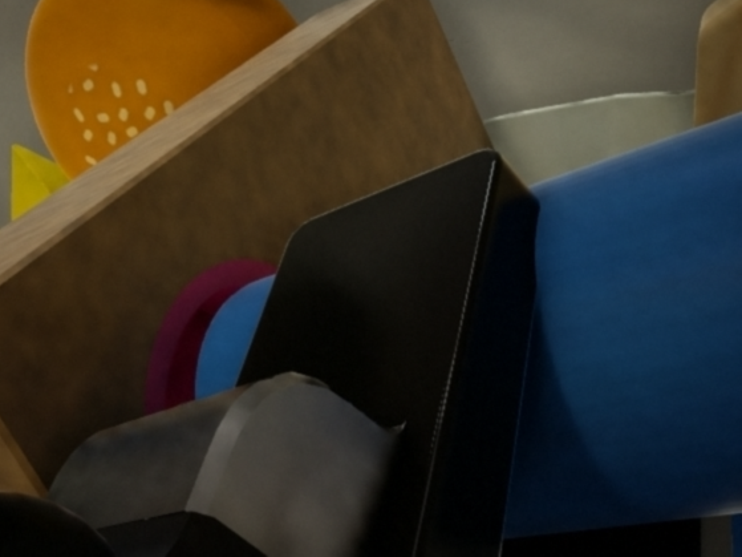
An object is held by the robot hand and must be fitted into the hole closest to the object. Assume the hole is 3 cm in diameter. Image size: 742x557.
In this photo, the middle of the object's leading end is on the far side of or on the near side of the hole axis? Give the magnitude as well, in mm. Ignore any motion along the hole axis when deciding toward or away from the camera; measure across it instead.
2.2 mm to the near side

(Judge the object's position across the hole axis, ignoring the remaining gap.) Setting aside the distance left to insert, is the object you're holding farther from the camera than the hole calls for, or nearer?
Nearer

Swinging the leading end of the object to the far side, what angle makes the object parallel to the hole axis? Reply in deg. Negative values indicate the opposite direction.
-2

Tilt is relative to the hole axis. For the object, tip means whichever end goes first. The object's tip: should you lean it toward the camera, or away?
toward

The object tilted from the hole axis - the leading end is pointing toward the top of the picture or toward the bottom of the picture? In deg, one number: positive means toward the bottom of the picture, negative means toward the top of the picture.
4

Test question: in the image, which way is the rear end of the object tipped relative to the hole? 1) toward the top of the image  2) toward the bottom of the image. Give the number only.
1

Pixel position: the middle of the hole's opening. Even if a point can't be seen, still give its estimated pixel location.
(266, 418)

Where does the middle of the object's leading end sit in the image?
(292, 415)

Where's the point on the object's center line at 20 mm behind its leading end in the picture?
(453, 378)

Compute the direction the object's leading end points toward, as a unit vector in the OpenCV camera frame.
[-0.76, 0.28, 0.59]

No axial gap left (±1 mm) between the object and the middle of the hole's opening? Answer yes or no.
No

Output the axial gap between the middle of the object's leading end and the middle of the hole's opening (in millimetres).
5.5

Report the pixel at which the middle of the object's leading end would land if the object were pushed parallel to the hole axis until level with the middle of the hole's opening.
(253, 420)
